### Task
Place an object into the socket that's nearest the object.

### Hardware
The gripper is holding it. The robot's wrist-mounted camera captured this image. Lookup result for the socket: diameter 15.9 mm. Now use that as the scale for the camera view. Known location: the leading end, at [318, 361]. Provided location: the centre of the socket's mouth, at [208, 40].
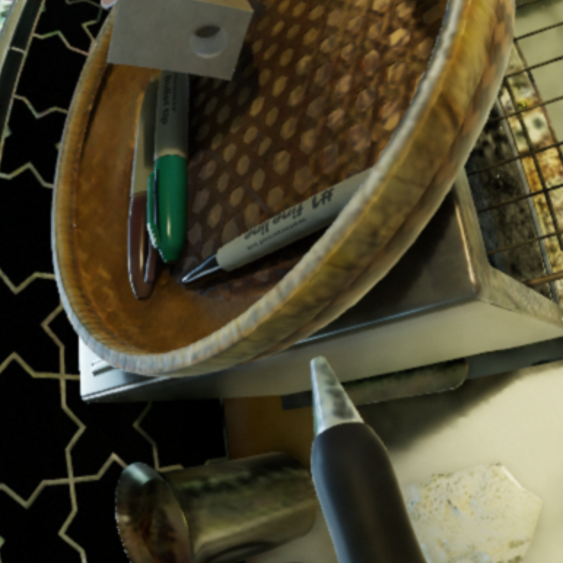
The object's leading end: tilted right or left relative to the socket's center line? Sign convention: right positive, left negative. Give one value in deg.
0
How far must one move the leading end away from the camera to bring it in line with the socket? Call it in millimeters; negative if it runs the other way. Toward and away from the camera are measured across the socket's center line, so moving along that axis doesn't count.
-5.6
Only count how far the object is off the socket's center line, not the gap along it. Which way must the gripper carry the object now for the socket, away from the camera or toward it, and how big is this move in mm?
Toward the camera, 5.6 mm.
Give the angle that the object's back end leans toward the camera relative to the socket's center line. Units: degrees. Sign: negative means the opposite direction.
6
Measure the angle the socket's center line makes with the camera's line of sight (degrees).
16°
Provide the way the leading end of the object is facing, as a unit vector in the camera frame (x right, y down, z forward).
[-0.26, -0.69, 0.68]
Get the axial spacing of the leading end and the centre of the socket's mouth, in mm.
158.3 mm
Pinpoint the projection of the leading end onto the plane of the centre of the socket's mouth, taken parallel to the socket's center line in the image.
[226, 48]
